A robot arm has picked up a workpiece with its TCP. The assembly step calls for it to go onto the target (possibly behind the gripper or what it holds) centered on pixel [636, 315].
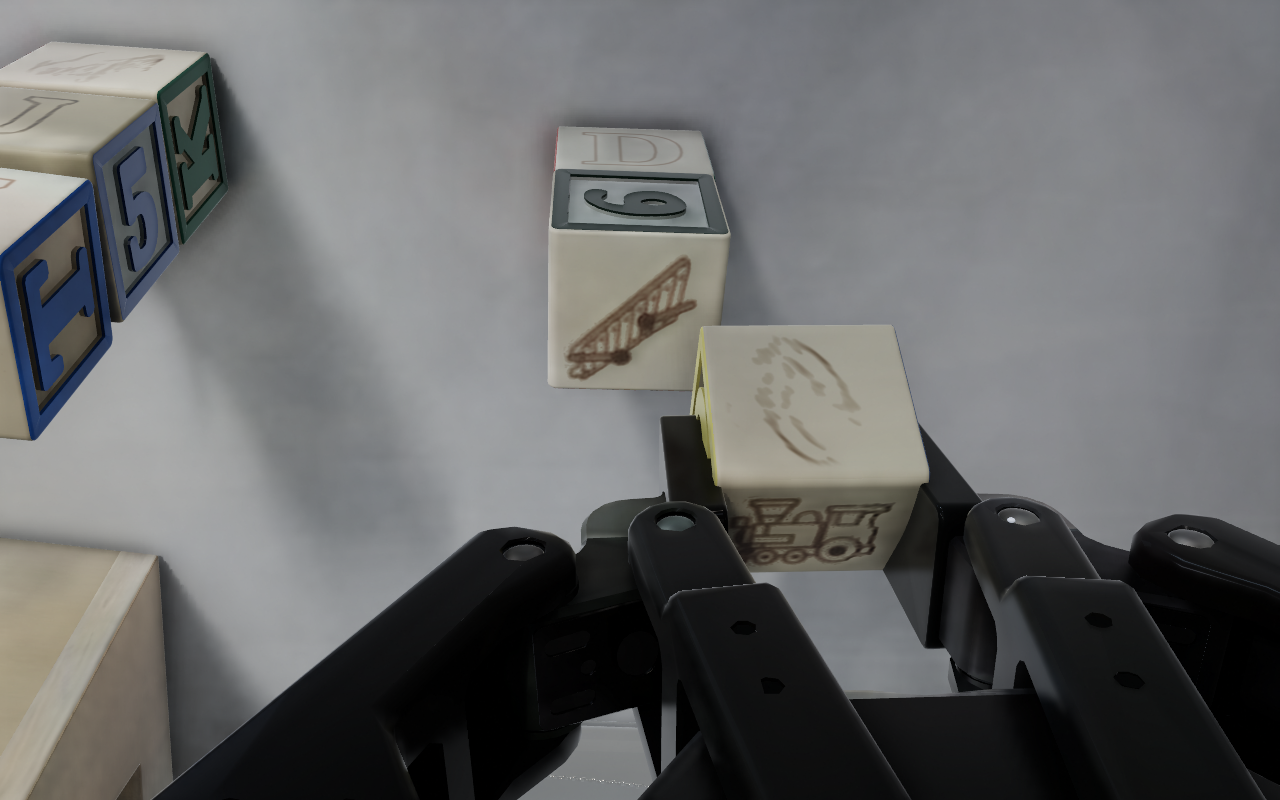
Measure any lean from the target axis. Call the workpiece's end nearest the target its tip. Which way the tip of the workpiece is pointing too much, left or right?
It points too much to the right.
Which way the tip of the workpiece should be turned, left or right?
It should be turned to the left.
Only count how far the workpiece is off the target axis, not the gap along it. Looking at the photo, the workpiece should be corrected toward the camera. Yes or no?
Yes
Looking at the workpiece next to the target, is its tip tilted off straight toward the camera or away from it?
Its tip is tilted off toward the camera.
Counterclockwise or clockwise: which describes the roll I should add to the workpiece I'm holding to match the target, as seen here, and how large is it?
Clockwise, 2°.
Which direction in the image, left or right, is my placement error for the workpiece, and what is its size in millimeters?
Right, 22 mm
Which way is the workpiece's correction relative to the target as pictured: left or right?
Left
